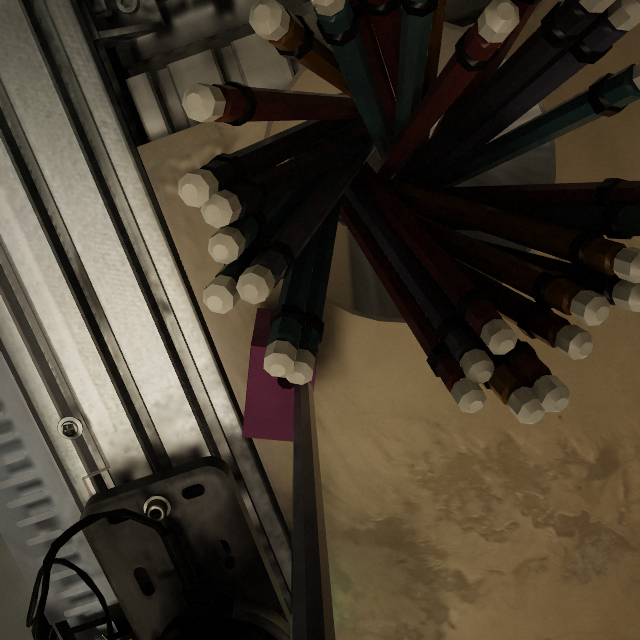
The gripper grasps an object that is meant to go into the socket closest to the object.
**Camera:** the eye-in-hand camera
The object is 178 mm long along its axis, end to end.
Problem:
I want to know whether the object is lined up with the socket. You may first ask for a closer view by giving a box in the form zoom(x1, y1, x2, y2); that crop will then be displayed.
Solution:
zoom(250, 330, 350, 430)
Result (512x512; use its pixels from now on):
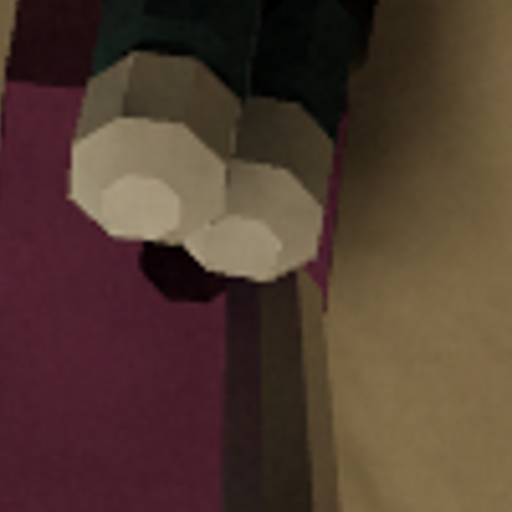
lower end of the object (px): (272, 301)
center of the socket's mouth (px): (192, 253)
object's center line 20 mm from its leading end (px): (275, 382)
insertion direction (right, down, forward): [-0.04, -0.27, 0.96]
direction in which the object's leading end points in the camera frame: [-0.03, -0.17, 0.98]
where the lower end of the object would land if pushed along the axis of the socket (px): (268, 219)

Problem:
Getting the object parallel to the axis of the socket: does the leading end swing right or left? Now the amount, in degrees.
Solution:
0 degrees

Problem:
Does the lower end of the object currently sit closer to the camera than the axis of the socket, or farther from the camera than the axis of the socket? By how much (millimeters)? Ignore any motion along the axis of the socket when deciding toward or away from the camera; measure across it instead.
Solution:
3 mm closer

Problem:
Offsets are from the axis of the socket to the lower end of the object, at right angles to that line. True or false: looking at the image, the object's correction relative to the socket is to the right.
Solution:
False

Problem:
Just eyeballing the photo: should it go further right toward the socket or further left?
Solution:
It should go further left.

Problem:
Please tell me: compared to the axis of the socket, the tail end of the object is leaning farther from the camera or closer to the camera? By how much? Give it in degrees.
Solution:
6 degrees closer
